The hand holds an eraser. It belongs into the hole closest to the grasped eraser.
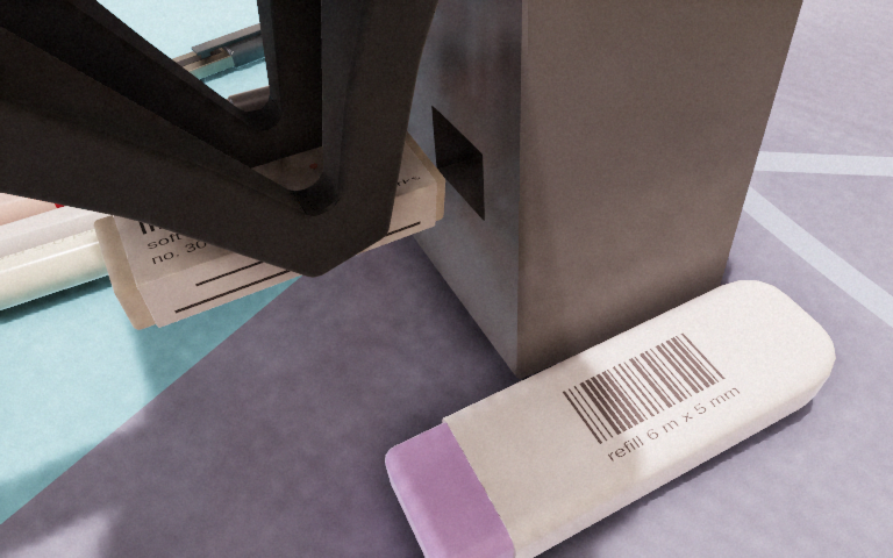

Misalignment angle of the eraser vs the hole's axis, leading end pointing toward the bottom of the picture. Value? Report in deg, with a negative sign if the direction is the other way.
-1

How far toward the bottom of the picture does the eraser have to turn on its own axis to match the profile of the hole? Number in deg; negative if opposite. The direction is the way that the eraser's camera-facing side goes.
-11

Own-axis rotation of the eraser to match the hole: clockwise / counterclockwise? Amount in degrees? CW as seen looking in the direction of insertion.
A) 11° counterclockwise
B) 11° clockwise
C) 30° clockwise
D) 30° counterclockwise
A

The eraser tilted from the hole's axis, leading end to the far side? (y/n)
yes

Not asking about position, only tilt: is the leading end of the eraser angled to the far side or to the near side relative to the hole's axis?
far side

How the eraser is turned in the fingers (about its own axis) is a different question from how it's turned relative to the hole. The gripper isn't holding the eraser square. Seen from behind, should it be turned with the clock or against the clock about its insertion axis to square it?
It should be turned against the clock.

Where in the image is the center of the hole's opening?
(457, 162)

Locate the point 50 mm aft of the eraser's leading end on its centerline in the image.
(120, 273)

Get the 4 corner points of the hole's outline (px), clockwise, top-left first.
(431, 104), (482, 154), (484, 222), (436, 168)

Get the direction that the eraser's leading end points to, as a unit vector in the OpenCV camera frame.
[0.87, -0.35, 0.34]

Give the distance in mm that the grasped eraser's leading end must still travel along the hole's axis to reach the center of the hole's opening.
6 mm

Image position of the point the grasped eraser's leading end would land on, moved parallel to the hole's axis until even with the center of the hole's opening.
(456, 161)
